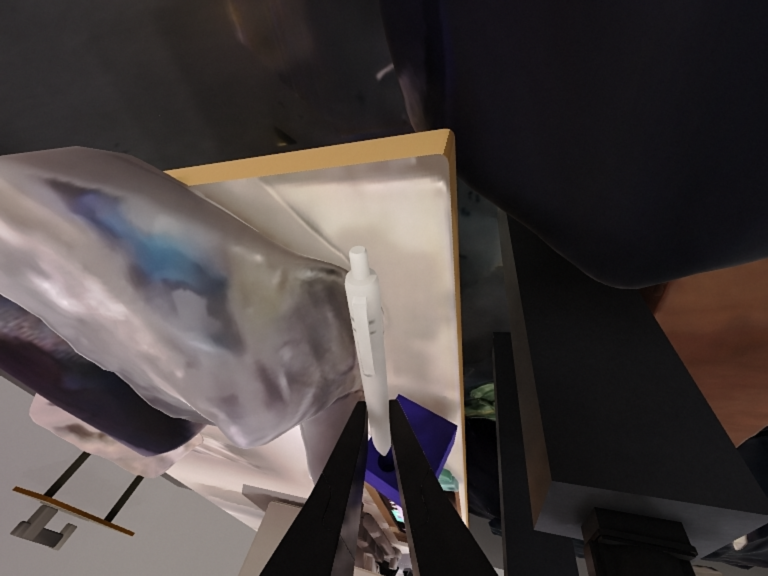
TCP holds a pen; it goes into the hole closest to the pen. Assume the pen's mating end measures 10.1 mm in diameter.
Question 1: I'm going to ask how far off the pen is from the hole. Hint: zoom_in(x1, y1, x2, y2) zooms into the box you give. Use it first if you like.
zoom_in(340, 390, 440, 490)
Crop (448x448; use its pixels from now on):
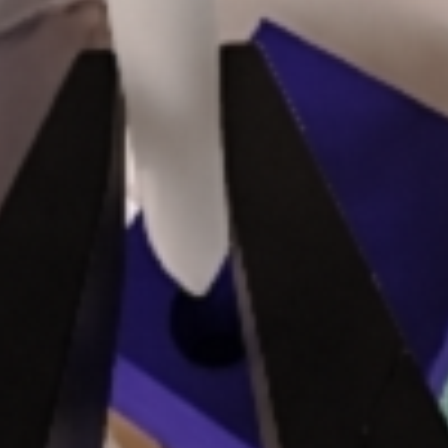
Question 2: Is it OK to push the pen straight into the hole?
Not yet. Move the pen 1.5 mm right. Then push it straight in.
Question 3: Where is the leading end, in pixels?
(199, 293)
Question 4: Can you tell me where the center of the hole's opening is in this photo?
(214, 318)
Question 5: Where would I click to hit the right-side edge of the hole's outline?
(259, 310)
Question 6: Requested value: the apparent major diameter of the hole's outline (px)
98
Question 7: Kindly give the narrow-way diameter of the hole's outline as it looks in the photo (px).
90
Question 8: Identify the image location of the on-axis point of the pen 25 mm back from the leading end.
(188, 209)
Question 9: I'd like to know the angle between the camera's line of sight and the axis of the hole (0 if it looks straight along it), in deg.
20.5
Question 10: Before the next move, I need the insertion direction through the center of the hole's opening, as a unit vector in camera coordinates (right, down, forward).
[0.06, 0.77, 0.64]
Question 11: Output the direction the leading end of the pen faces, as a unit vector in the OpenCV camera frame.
[0.05, 0.75, 0.66]
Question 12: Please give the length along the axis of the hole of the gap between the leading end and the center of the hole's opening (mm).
8.3
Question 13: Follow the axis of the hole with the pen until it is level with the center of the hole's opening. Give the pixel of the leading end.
(202, 319)
